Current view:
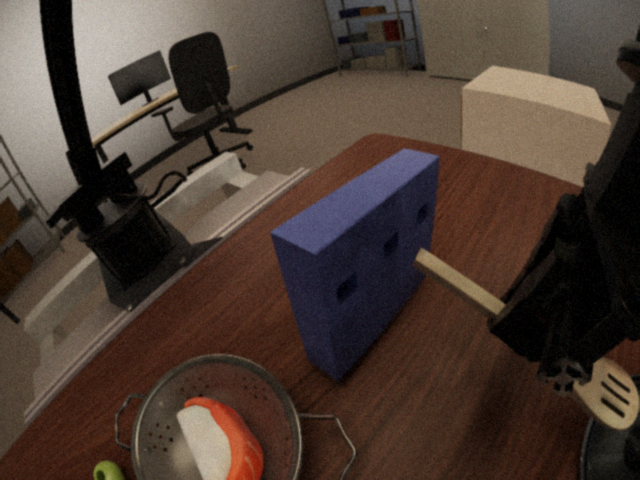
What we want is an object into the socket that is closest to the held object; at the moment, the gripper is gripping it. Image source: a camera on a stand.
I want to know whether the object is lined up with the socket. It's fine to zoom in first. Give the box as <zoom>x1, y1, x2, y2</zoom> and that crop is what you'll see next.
<zoom>370, 170, 510, 310</zoom>
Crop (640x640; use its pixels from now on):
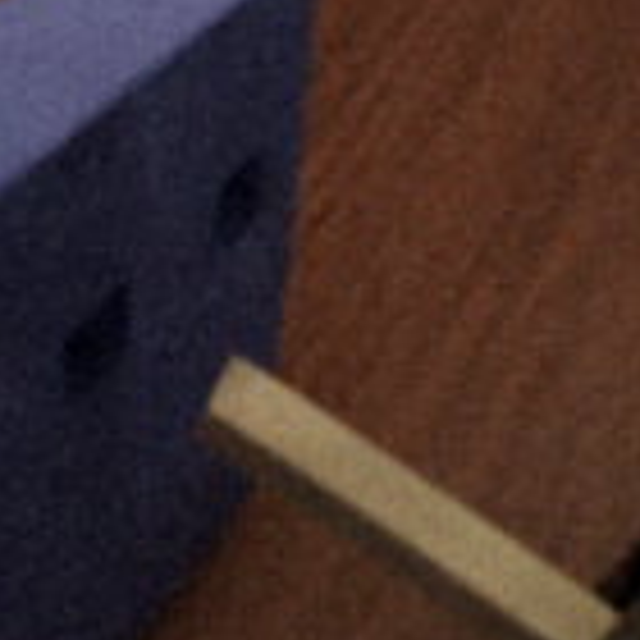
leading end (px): (209, 392)
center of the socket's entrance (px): (97, 347)
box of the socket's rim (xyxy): [63, 274, 130, 421]
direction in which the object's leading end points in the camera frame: [-0.74, -0.51, 0.44]
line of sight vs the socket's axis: 67°
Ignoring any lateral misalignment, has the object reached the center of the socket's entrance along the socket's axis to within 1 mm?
no
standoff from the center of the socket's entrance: 12.8 mm
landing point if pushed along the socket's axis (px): (97, 347)
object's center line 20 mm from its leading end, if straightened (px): (396, 469)
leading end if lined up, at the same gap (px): (209, 392)
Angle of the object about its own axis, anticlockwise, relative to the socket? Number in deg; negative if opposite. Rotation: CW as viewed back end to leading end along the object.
8
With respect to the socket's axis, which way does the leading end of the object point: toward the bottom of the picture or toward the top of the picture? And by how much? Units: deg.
10° up
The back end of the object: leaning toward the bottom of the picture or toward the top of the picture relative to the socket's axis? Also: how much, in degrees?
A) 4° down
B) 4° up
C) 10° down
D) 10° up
C
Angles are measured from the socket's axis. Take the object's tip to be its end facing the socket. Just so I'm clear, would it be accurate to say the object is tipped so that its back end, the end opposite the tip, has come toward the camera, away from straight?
No
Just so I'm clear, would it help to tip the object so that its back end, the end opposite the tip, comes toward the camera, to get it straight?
Yes
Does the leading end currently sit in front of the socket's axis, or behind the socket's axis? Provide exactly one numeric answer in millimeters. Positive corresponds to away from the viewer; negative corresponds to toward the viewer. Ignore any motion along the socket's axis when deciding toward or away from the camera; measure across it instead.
-0.1
